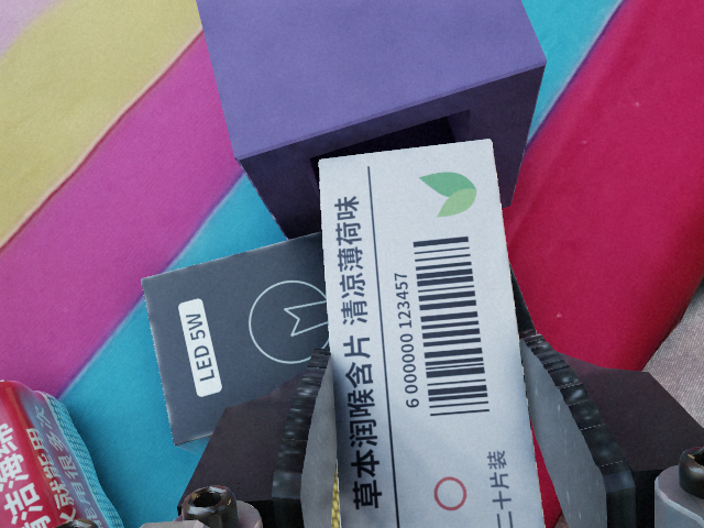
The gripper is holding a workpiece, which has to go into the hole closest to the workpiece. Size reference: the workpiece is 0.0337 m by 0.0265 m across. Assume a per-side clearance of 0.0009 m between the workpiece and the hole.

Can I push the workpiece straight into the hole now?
Not yet. Tilt the workpiece's back end 12 degrees right, pivoting on its leading end. Move the workpiece 2.6 mm left and 5.8 mm away from the camera. Then slide it straight in.
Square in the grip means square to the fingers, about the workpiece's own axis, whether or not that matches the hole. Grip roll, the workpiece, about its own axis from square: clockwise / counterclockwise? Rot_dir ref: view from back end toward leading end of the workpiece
counterclockwise
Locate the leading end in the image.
(406, 174)
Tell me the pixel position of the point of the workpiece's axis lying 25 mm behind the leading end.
(418, 290)
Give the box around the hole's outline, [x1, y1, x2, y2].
[301, 108, 471, 211]
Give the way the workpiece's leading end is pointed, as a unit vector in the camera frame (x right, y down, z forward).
[-0.07, -0.95, 0.29]
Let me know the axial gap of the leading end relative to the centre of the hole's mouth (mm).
6.0
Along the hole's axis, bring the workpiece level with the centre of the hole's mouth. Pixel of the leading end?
(398, 149)
